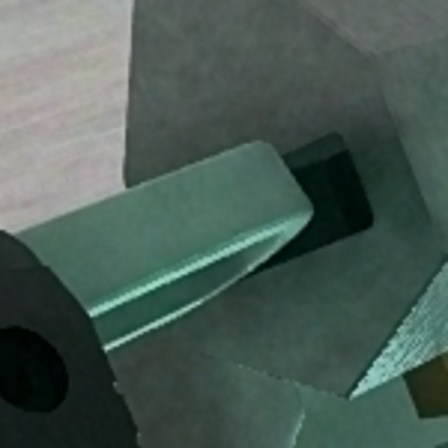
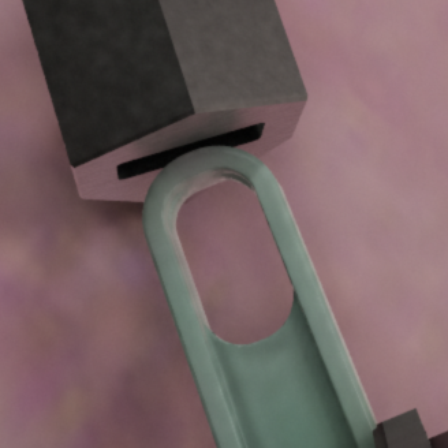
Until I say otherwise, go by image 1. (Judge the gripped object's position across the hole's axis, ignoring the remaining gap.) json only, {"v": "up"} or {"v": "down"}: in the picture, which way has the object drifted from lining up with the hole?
{"v": "up"}

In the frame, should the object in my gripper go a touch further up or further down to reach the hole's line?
down

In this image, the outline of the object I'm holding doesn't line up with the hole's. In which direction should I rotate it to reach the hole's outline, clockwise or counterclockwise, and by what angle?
Clockwise, 13°.

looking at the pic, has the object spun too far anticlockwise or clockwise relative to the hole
anticlockwise

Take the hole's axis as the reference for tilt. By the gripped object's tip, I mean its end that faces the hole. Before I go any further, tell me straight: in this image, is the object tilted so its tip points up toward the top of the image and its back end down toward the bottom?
Yes

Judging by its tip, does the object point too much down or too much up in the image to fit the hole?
up

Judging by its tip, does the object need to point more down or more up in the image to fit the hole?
down

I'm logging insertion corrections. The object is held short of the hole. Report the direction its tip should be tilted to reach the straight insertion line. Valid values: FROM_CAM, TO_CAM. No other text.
FROM_CAM

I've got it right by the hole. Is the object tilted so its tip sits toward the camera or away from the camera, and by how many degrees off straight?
Tip toward the camera, 2°
